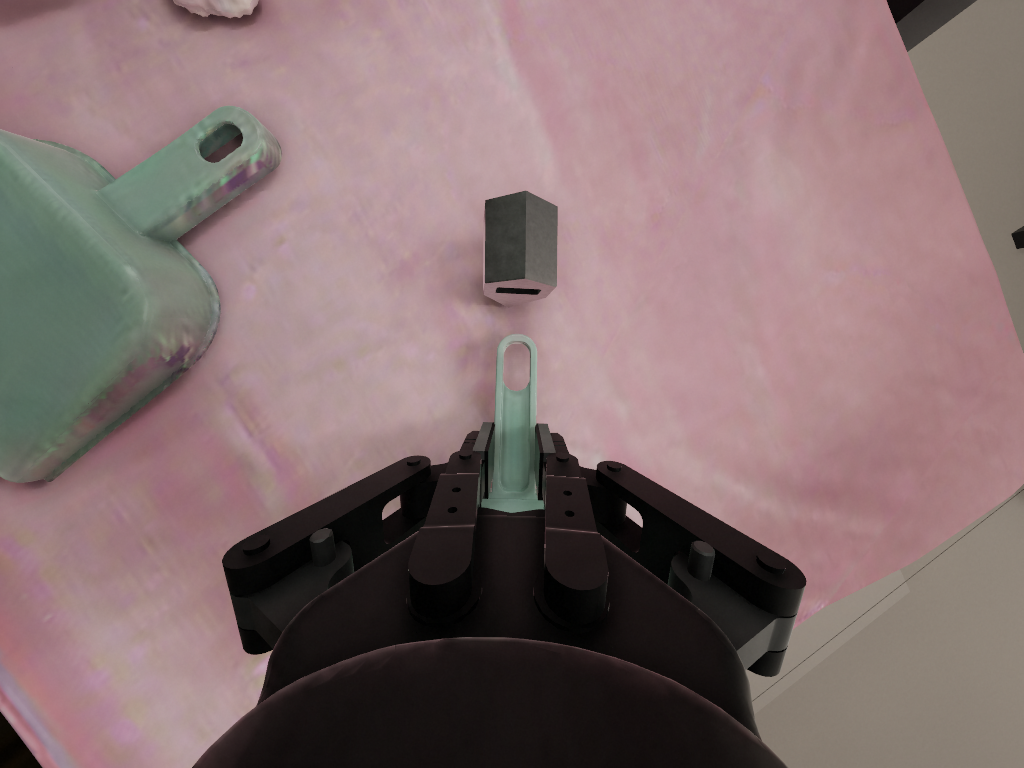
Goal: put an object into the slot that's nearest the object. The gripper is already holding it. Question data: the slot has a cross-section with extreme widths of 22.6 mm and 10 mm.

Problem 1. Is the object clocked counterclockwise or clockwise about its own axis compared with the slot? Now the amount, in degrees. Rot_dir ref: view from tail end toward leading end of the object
counterclockwise, 9 degrees
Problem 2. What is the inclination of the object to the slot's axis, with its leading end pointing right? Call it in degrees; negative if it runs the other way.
1
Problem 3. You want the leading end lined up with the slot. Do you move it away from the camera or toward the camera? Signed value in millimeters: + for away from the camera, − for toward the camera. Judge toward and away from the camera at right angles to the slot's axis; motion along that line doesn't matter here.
-3
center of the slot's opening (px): (518, 291)
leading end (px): (517, 334)
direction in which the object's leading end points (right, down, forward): [0.02, -1.00, 0.02]
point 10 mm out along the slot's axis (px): (517, 310)
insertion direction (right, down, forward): [0.01, -1.00, -0.02]
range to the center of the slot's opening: 16.1 cm
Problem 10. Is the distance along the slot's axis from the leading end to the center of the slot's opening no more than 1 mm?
no
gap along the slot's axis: 22 mm
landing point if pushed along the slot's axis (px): (517, 293)
